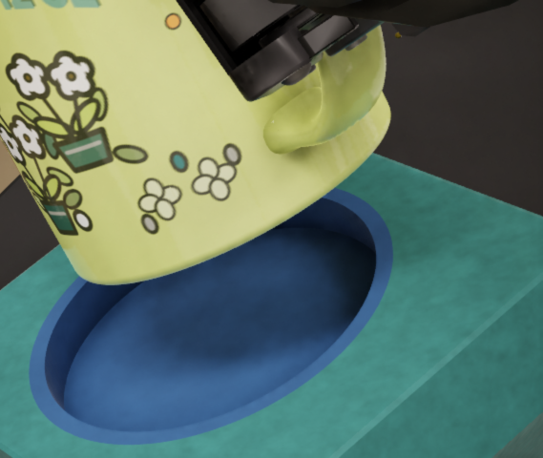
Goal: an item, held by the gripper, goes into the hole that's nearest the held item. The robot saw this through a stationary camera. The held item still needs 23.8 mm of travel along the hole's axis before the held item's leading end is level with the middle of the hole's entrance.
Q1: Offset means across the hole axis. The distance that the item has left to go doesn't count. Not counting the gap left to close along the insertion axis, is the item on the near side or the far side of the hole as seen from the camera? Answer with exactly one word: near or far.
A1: far

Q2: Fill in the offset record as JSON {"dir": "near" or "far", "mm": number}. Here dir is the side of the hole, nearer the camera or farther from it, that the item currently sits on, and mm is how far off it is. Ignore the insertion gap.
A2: {"dir": "far", "mm": 2.5}

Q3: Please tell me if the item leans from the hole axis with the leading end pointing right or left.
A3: Right

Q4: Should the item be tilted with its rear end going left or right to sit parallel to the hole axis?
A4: Right

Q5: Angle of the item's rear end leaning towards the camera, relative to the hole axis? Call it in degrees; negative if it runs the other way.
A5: -15

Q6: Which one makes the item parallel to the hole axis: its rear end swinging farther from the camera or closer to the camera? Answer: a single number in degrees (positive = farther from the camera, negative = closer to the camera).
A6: -15
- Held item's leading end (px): (234,193)
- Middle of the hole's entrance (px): (207,306)
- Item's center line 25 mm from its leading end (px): (186,102)
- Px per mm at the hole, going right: 4.1
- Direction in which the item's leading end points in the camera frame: [0.45, 0.85, 0.29]
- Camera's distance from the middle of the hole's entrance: 52.3 cm
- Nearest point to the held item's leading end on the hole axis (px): (170,231)
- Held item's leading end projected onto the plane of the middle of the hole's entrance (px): (270,268)
